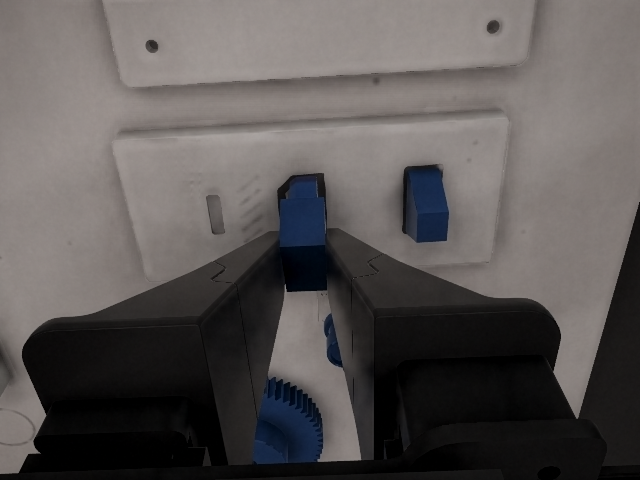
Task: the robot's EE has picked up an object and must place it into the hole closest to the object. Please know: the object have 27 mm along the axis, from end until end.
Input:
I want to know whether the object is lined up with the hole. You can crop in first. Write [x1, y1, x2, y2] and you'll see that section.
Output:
[220, 90, 420, 290]
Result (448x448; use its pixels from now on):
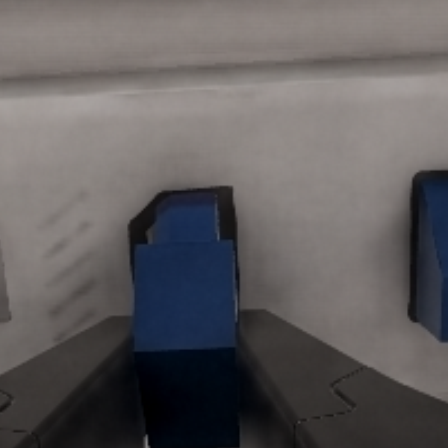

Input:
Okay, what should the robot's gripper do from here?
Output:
Tilt the object's rear end 20 degrees closer to the camera, pivoting on its leading end. Shift the object 0.6 mm left and 6.7 mm farther from the camera. Then slide it straight in.

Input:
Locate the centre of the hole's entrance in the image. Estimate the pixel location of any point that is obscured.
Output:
(185, 265)

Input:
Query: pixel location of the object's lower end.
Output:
(189, 237)

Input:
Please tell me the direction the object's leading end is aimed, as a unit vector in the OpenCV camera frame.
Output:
[-0.02, -0.78, 0.62]

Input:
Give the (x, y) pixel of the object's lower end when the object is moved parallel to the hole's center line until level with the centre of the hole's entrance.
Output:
(189, 221)
